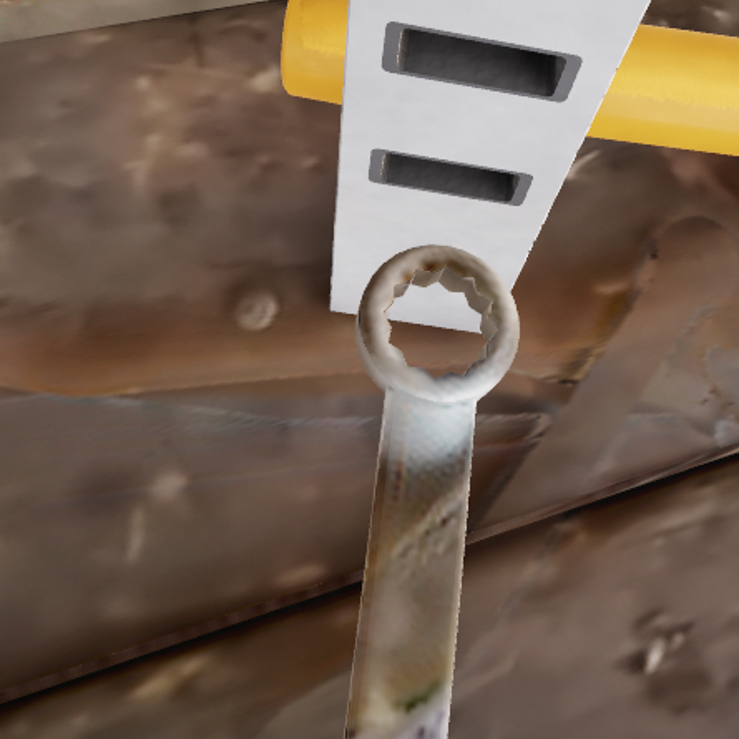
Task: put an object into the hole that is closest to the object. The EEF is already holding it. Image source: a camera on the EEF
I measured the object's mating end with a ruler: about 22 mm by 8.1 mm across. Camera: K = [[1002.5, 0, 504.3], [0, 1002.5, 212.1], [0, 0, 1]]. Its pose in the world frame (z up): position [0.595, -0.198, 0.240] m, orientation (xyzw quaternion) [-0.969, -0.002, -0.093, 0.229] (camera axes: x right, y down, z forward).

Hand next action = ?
Swing the object's back end 5 degrees nearer to the camera, pivoting on its leading end. Turn it 3 degrees anticlockwise, as seen from its back end. Move the object 1.7 mm to the right and 5.7 mm nearer to the camera. Then push it straight in.

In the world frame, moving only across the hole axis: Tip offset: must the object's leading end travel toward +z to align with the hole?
Yes

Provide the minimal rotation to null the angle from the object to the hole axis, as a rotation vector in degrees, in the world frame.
[-5, 1, -1]

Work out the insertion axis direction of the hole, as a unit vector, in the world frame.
[0.13, 0.99, 0.00]

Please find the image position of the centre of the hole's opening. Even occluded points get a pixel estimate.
[480, 63]

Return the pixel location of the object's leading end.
[443, 252]

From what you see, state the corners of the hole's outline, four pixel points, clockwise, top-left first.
[401, 27], [568, 57], [552, 97], [395, 69]

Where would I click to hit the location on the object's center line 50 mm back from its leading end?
[395, 633]

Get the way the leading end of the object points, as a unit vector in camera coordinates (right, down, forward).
[0.10, -0.92, 0.38]

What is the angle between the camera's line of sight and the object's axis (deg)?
70 degrees

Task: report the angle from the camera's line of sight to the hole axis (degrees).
54 degrees

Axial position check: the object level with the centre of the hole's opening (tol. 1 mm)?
No

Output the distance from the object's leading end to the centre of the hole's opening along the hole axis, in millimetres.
29.2 mm

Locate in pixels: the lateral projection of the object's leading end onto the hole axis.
[458, 237]

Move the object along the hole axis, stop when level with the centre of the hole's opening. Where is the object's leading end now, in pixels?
[466, 84]
